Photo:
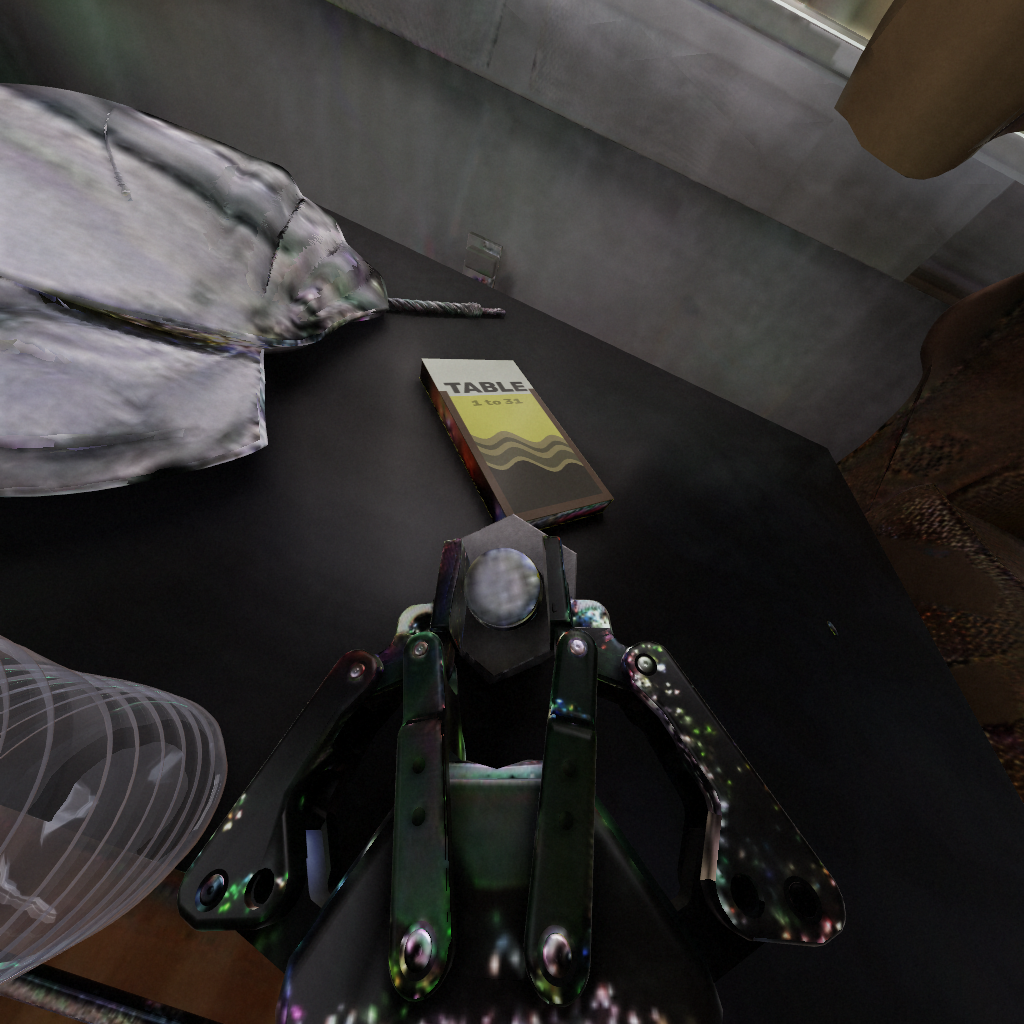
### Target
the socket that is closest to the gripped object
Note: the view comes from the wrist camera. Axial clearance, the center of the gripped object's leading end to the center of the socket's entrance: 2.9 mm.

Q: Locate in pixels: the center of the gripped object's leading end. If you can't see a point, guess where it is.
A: [505, 591]
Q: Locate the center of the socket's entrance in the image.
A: [504, 588]
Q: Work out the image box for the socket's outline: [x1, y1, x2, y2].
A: [465, 549, 544, 630]
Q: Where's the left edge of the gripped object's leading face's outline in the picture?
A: [468, 592]
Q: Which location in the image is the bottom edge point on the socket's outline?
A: [503, 630]
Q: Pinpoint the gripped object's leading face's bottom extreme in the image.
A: [505, 631]
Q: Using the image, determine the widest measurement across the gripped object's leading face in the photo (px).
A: 77
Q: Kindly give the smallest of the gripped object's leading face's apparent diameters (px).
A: 74
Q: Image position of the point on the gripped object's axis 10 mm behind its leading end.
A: [503, 588]
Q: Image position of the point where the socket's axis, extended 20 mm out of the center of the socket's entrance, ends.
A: [494, 579]
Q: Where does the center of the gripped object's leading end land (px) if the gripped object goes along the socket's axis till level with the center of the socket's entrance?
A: [506, 592]
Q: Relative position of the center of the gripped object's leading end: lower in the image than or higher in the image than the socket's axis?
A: Lower
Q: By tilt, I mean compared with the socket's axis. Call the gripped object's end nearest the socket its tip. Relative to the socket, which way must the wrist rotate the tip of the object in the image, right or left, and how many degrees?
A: Right, 5 degrees
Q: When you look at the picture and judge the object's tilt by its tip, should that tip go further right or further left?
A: The tip should go further right.
